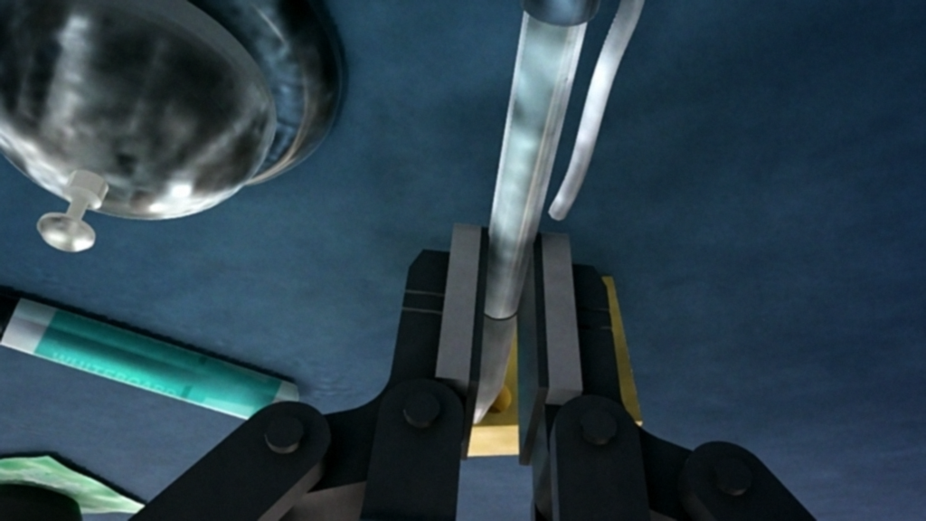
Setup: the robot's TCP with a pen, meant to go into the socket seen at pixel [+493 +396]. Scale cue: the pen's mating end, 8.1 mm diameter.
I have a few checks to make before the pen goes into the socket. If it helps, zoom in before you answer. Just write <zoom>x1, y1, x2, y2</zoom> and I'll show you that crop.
<zoom>400, 360, 540, 500</zoom>
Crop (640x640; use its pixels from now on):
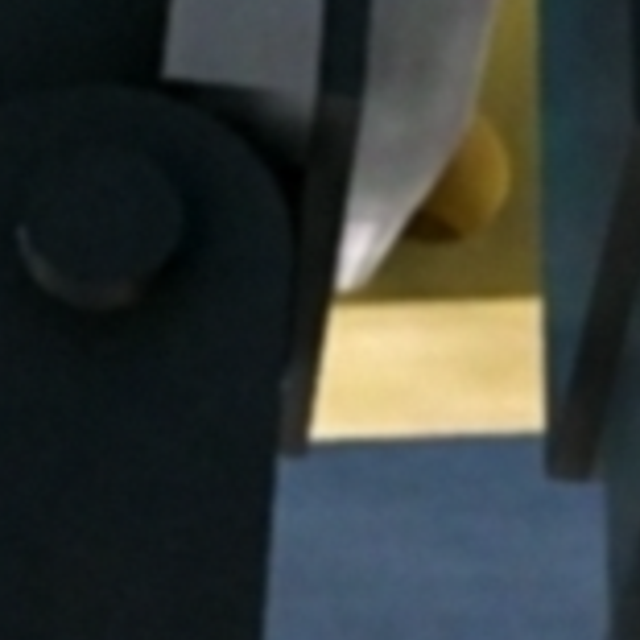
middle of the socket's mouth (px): (427, 167)
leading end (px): (344, 267)
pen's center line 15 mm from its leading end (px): (369, 146)
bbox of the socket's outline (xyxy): [346, 93, 509, 244]
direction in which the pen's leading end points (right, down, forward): [-0.07, 0.59, 0.80]
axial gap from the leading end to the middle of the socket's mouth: 2.5 mm
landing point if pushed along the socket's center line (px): (340, 284)
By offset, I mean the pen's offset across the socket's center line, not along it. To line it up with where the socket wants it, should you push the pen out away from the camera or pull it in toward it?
Push out
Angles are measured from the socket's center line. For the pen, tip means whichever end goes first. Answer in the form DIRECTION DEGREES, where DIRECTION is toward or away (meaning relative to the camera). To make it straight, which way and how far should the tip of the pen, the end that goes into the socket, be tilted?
away 2
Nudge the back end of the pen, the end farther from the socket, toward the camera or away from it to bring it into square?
Toward the camera
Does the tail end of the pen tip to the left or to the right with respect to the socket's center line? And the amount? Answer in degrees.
0°
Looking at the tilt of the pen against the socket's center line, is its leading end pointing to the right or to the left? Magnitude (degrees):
0°
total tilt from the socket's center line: 2°
